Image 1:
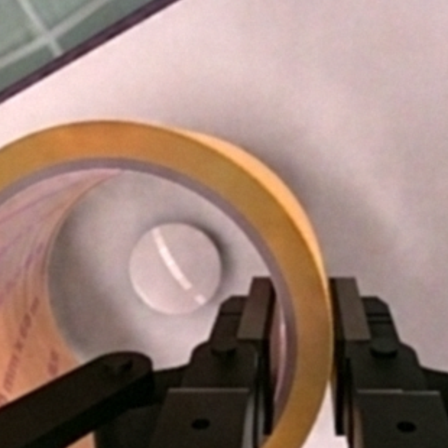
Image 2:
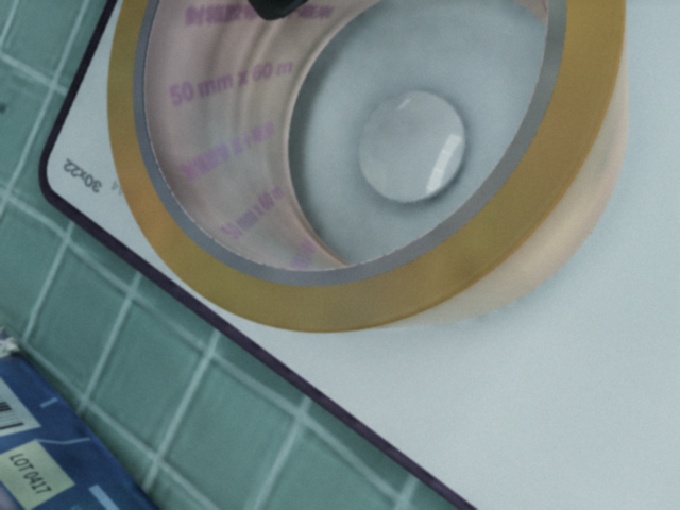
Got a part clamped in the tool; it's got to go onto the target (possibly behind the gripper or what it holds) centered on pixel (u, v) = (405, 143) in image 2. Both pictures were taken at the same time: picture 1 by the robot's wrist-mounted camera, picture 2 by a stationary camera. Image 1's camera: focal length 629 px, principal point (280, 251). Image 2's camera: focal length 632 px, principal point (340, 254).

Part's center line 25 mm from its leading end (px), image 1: (148, 308)
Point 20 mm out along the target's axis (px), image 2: (375, 123)
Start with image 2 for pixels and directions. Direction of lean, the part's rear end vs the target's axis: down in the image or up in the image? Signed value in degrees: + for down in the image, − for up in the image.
0
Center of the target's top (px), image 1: (172, 270)
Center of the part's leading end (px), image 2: (419, 132)
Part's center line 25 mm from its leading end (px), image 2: (382, 103)
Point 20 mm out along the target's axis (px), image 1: (157, 283)
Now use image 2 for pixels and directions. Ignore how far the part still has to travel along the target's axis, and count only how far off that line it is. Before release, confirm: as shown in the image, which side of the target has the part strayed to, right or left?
Right
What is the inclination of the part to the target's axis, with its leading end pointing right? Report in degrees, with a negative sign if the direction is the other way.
-1
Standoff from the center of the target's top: 2.7 mm
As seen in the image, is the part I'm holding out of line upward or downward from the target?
upward
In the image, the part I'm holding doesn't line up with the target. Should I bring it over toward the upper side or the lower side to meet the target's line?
lower
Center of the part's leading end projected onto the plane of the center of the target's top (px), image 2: (422, 135)
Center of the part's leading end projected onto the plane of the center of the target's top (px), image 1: (170, 286)
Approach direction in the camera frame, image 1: [0.04, -0.15, 0.99]
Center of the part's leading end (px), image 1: (168, 287)
